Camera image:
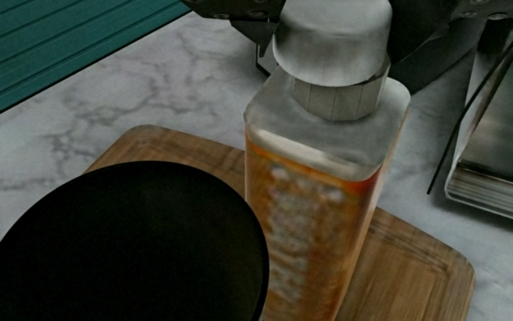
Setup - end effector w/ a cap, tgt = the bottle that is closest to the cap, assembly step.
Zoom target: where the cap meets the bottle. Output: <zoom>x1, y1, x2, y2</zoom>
<zoom>200, 0, 450, 250</zoom>
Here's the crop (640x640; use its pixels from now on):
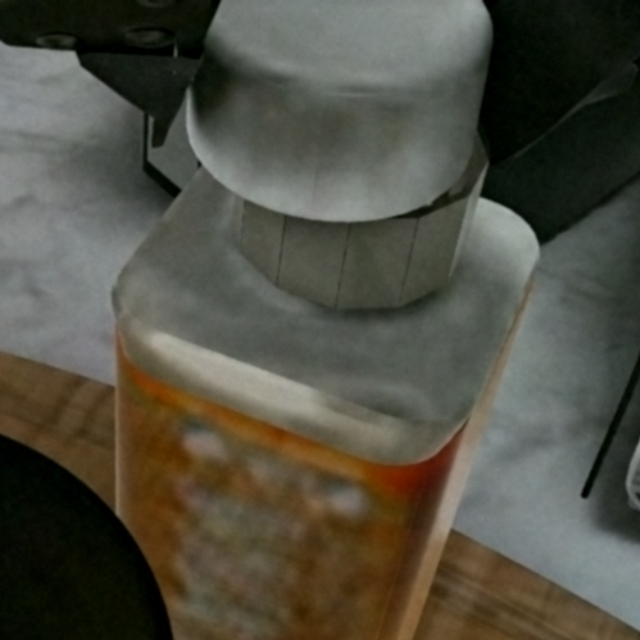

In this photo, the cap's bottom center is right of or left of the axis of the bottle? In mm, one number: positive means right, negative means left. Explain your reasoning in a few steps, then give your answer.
Bottom at (327, 135), bottle at (363, 142)
Gap along the axis ≈ 1.9 mm
Pushed straight on, it lands at (326, 145)
Its miss has a component of 36.6 px left
Scale that way ≈ 6.71 px/mm
Offset = 36.6 / 6.71 = 5.5 mm
So: -5.5

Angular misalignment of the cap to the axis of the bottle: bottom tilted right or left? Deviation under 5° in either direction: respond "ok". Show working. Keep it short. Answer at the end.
Bottom at (327, 135)
20 mm back along its center line: (345, 13)
If it were straight, that would be at (346, 13)
The difference has a component of 0.6 px left
At about 7.32 px/mm, that's 0.6 / 7.32 = 0.1 mm
Its rear end leans asin(0.1 / 20) = 0° that way
So: ok

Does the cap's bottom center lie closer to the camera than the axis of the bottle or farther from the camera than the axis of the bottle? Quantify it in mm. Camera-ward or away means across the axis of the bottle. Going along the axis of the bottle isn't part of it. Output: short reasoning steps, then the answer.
Bottom at (327, 135), bottle at (363, 142)
Gap along the axis ≈ 1.9 mm
Pushed straight on, it lands at (326, 145)
Its miss has a component of 7.9 px closer to the camera
Scale that way ≈ 3.93 px/mm
Offset = 7.9 / 3.93 = 2.0 mm
So: Closer, 2.0 mm
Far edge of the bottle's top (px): (373, 75)
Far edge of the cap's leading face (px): (341, 57)
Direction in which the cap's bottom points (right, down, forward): [-0.02, 0.67, 0.74]
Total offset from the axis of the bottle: 5.8 mm
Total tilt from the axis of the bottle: 0°
